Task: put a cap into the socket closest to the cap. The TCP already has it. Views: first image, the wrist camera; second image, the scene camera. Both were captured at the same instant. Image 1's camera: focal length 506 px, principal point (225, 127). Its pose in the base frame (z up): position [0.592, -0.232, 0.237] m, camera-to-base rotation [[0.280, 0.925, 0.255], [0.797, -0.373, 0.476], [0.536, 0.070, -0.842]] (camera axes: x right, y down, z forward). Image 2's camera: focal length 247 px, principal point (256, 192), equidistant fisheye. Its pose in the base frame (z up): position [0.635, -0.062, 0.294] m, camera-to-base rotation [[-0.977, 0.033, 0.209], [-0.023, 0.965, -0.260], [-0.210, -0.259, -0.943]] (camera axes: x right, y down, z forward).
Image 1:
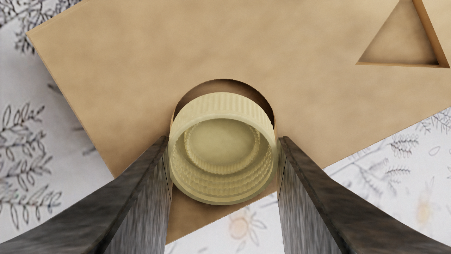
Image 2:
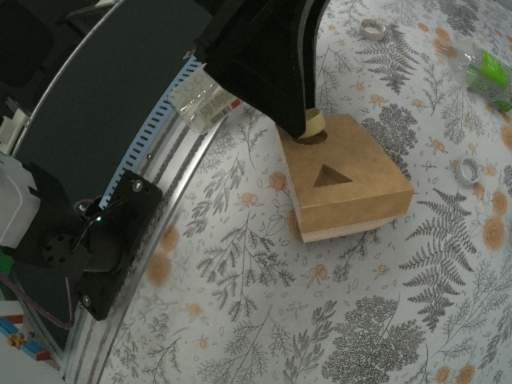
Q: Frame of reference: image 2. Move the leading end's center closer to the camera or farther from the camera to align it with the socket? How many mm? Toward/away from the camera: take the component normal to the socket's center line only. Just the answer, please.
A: 0.3 mm closer
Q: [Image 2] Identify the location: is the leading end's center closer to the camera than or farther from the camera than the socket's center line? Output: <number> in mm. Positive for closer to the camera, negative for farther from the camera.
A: -0.3
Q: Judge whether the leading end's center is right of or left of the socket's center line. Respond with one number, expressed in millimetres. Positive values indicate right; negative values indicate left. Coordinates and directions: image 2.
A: 0.3
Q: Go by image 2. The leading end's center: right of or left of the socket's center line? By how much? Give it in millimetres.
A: 0.3 mm right
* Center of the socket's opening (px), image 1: (223, 131)
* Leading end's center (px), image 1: (222, 134)
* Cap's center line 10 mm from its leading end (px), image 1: (221, 154)
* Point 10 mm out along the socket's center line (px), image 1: (222, 140)
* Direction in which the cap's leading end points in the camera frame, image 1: [0.00, -0.53, 0.85]
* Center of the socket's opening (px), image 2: (308, 135)
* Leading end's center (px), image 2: (309, 130)
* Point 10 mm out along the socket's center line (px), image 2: (308, 124)
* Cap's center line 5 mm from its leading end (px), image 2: (307, 125)
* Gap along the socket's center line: 4.5 mm
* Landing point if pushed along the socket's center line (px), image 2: (309, 135)
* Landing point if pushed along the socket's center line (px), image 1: (222, 131)
